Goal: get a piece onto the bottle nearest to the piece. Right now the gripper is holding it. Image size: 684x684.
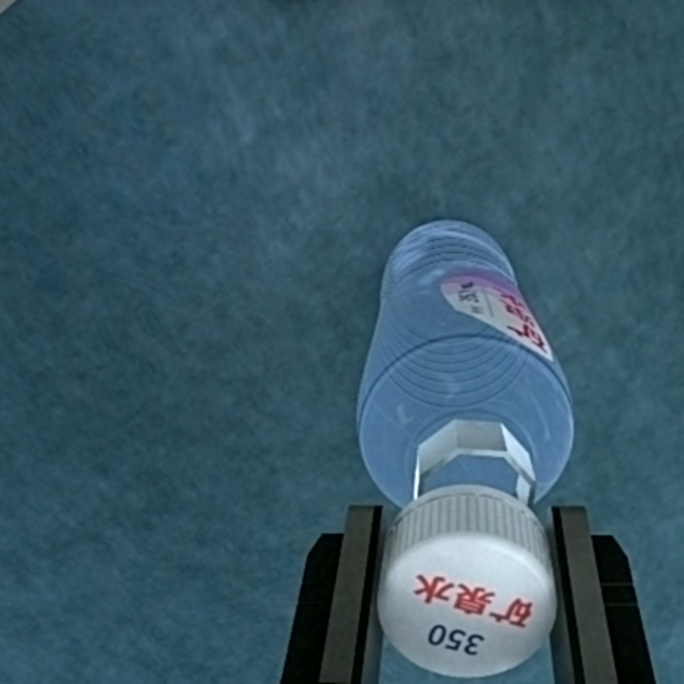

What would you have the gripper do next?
Tilt the piece's tail end 3 degrees right, pivoting on its leading end. Move the piece 3 mm right and 3 mm closer to the camera. Then slide it straight on.
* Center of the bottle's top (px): [475, 500]
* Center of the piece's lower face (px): [466, 554]
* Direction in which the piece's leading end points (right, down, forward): [0.02, -0.39, 0.92]
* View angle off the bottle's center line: 34 degrees
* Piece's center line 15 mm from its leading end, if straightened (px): [471, 606]
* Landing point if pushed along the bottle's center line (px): [462, 514]
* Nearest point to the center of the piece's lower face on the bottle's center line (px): [480, 540]
